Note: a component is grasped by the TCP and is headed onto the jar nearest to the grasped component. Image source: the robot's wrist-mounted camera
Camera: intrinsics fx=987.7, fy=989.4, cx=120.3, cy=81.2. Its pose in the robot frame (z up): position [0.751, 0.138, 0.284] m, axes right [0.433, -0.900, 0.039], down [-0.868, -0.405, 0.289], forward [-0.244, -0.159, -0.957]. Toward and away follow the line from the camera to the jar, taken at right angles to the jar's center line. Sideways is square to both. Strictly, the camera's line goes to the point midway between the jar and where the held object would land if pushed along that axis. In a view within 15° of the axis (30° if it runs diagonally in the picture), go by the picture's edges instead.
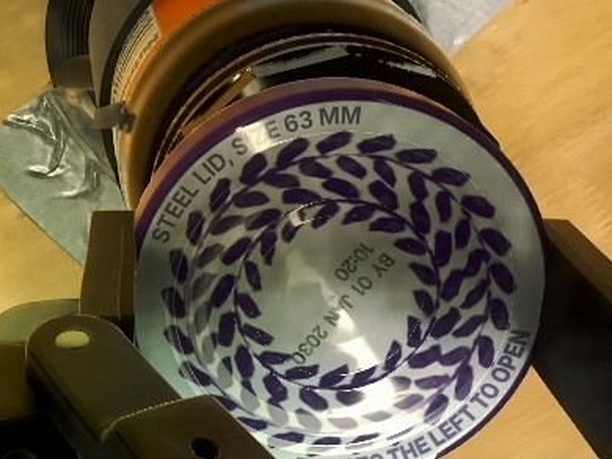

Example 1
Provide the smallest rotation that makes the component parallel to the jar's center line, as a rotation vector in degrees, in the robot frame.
[3, -2, 0]
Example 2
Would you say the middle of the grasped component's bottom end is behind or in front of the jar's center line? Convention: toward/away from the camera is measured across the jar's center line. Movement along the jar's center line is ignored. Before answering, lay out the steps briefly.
Leading end at (325, 273), jar at (336, 227)
Gap along the axis ≈ 6.4 mm
Pushed straight on, it lands at (316, 255)
Its miss has a component of 15.7 px away from the viewer
Scale that way ≈ 5.34 px/mm
Offset = 15.7 / 5.34 = 2.9 mm
Final answer: Behind
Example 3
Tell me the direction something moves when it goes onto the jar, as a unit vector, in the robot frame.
[0.00, 0.00, -1.00]
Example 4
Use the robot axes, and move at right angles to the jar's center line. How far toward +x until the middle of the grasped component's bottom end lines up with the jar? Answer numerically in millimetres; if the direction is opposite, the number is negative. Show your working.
Move to the right ≈ 5.1 mm, along [0.81, -0.58, 0.00]
Move away from the viewer ≈ -2.9 mm, along [-0.58, -0.81, 0.00]
x: 5.1 × 0.81 + -2.9 × -0.58 = 5.8 mm
Final answer: 5.8
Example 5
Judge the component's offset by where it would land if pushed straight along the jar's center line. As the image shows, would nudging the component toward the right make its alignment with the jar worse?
No
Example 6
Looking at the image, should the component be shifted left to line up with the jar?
No
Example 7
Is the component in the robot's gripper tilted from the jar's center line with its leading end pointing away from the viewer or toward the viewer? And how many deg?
Away, 4°
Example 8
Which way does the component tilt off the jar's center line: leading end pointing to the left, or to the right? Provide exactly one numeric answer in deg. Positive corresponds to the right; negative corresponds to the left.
0
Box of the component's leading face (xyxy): [124, 76, 527, 451]
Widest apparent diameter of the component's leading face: 407 px
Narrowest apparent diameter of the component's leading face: 371 px
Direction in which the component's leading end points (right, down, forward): [-0.01, -0.23, 0.97]
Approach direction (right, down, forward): [-0.04, -0.29, 0.96]
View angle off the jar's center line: 29°
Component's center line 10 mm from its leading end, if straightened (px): (340, 304)
